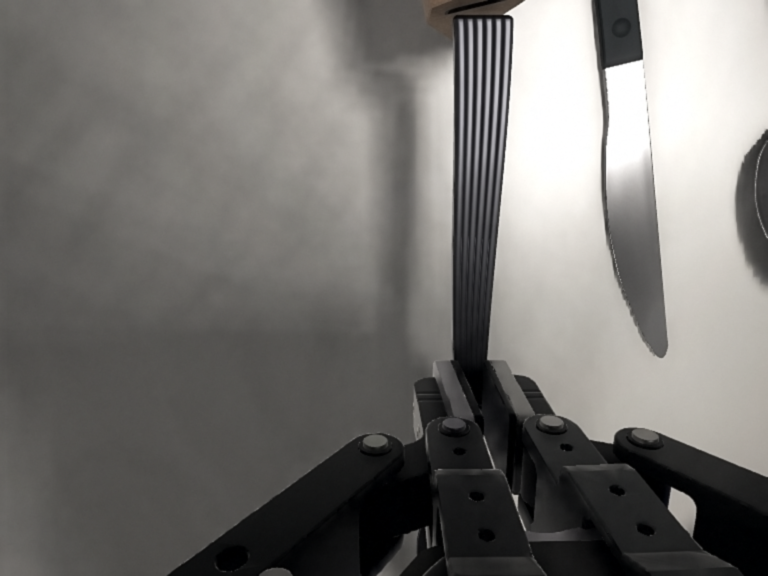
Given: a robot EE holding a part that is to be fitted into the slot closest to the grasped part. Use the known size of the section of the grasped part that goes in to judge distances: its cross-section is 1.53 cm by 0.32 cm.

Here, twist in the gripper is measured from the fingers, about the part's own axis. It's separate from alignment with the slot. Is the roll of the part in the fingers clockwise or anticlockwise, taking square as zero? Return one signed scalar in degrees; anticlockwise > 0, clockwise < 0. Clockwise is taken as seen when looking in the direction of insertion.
-1

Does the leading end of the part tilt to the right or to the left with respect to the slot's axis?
right

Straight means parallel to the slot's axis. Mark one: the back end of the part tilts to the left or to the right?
left
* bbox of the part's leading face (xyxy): [453, 13, 513, 16]
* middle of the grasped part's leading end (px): (483, 14)

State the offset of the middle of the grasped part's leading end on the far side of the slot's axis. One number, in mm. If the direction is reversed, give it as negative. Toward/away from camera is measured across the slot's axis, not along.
-0.4

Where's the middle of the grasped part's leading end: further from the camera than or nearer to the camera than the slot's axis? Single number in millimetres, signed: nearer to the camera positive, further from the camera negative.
0.4
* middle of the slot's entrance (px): (481, 4)

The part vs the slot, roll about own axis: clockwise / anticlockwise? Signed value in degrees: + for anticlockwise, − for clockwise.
-2
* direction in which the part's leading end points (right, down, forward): [0.00, -0.96, -0.26]
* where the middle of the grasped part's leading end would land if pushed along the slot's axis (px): (481, 3)
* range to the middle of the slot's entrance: 15.6 cm
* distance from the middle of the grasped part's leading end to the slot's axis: 0.4 mm
